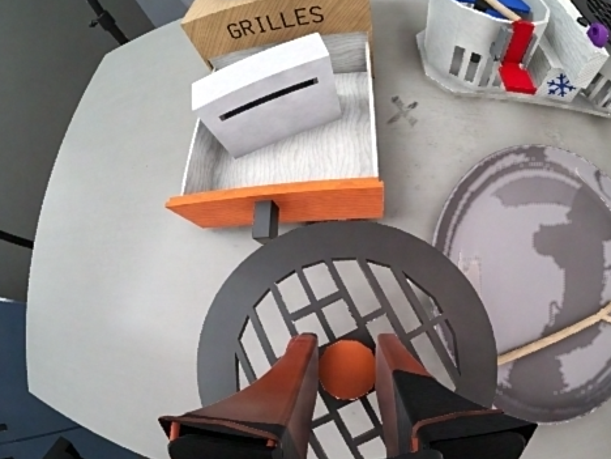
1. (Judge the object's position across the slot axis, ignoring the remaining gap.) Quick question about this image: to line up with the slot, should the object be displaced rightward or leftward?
It should be displaced rightward.
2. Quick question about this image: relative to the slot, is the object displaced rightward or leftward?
It's displaced leftward.
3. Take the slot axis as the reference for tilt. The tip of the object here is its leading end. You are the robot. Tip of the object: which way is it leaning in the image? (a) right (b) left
b
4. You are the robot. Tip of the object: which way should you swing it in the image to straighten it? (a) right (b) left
a
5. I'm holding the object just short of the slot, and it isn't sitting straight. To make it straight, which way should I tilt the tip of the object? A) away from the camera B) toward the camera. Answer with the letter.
B
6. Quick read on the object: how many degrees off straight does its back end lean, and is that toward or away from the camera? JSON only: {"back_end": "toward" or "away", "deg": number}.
{"back_end": "toward", "deg": 6.1}
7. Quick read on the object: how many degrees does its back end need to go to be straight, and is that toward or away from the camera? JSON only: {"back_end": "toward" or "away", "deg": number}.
{"back_end": "away", "deg": 6.1}
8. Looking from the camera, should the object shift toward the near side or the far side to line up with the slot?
Far side
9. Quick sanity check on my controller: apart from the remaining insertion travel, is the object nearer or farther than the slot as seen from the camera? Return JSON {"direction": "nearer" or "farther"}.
{"direction": "nearer"}
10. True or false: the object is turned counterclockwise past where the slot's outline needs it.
False
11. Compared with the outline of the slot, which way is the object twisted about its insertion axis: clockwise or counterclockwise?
It's twisted clockwise.
